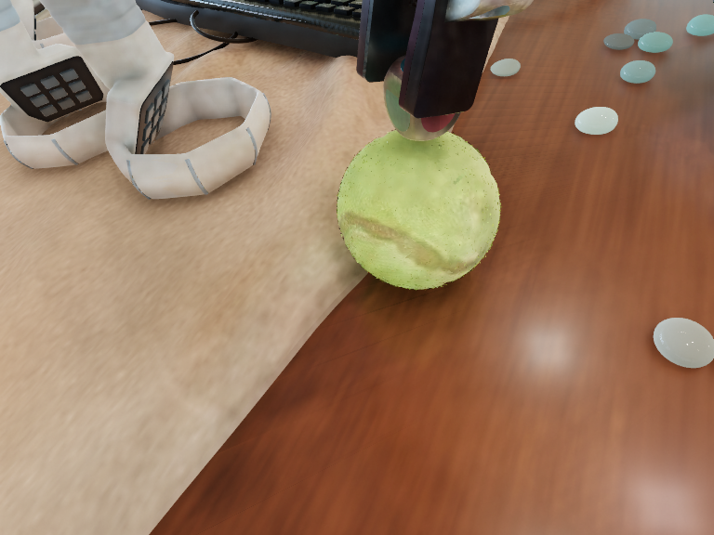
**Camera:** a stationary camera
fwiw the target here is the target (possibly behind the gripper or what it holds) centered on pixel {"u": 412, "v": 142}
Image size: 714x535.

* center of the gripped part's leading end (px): (421, 123)
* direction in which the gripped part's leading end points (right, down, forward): [0.15, 0.61, 0.78]
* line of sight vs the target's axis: 55 degrees
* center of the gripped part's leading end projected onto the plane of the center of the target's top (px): (421, 139)

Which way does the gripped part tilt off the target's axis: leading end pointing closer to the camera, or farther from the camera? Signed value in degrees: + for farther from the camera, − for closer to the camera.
0

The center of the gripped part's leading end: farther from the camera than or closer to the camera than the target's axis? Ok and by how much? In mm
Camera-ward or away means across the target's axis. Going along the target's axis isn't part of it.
farther, 1.7 mm

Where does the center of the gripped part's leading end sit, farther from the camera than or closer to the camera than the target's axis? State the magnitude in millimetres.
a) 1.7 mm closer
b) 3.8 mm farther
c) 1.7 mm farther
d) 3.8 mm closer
c
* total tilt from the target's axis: 1 degree
